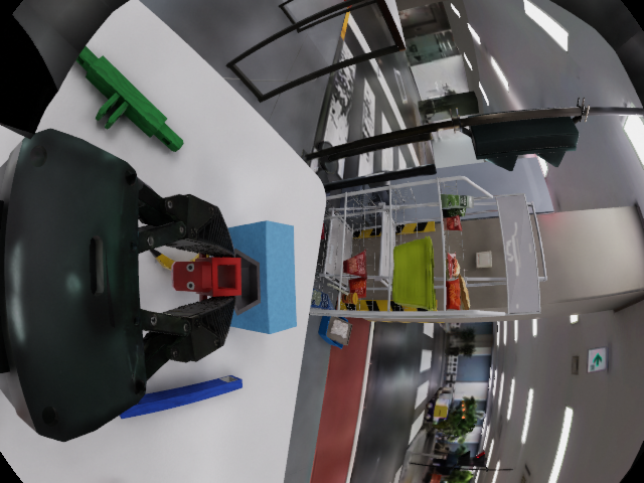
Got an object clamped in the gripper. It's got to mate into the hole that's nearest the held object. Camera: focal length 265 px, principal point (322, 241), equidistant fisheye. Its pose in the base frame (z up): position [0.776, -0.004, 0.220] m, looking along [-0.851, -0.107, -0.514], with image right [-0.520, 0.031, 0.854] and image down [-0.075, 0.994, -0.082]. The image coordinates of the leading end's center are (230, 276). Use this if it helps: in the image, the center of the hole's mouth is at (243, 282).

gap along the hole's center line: 23.7 mm
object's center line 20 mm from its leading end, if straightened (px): (210, 276)
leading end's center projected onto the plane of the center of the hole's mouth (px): (251, 275)

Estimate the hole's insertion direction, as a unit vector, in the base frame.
[-1.00, 0.00, 0.00]

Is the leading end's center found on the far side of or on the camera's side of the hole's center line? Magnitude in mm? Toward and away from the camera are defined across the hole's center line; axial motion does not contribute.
11.0 mm to the camera's side

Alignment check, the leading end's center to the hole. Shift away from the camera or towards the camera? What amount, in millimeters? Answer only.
11.0 mm away

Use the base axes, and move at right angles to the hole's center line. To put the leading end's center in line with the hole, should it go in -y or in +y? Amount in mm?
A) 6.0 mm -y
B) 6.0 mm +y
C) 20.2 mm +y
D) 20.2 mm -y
B

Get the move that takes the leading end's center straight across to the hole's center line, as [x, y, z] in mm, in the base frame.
[0.0, 6.0, -10.8]

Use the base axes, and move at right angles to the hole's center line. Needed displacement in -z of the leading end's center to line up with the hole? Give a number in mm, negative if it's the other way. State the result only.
10.8

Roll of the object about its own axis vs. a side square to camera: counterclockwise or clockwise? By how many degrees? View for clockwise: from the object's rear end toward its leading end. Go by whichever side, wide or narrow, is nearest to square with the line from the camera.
1° clockwise

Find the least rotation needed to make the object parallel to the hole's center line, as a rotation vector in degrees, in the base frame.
[0, -10, 0]

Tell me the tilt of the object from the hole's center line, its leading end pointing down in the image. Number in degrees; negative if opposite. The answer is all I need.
1

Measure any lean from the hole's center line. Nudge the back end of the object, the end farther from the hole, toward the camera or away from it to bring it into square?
Toward the camera

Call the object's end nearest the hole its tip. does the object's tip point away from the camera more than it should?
no

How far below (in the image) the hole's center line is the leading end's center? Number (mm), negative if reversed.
-5.5

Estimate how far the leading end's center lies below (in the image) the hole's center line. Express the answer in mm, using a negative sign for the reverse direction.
-5.5
